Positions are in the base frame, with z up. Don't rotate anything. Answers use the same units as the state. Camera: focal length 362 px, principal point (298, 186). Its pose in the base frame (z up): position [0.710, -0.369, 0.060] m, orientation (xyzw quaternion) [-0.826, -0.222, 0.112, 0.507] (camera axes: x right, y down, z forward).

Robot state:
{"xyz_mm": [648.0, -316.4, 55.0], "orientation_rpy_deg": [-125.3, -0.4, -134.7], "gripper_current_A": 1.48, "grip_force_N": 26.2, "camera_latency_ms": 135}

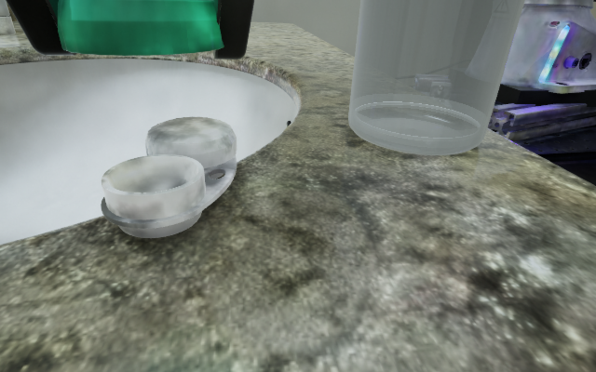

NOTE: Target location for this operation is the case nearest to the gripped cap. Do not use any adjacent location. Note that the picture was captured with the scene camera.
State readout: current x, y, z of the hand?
[648.0, -316.4, 55.0]

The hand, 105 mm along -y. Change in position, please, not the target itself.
[0.0, -105.0, 0.0]

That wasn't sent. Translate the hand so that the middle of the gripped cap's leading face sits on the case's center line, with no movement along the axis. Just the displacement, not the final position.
[-11.3, 5.2, 0.0]
